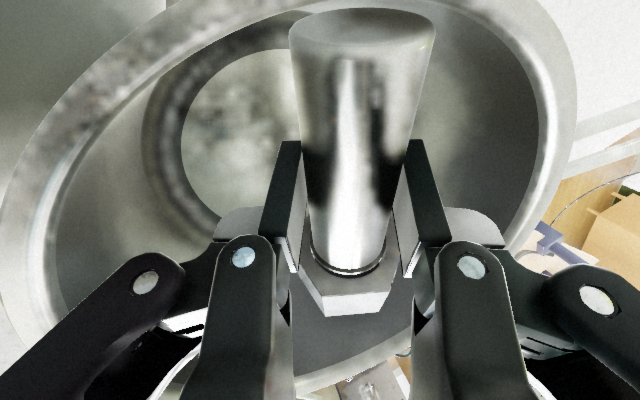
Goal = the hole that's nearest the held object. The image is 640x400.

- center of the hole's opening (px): x=347, y=241
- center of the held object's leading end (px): x=347, y=239
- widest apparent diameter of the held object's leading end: 76 px
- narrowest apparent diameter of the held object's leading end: 64 px
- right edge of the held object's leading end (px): x=385, y=243
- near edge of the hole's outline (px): x=345, y=278
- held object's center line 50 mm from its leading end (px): x=352, y=147
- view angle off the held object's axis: 33°
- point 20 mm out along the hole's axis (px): x=349, y=218
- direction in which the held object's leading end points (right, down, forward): [0.05, 0.67, 0.74]
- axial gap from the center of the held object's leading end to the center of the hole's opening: 4.2 mm
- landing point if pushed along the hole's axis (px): x=347, y=243
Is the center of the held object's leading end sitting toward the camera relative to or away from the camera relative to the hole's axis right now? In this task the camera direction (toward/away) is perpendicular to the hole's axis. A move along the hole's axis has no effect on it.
toward
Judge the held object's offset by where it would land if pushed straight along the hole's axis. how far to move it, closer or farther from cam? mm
farther, 1.5 mm
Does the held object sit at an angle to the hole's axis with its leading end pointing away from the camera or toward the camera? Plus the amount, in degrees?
toward, 6°
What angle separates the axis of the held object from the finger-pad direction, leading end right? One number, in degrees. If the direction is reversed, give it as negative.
-1
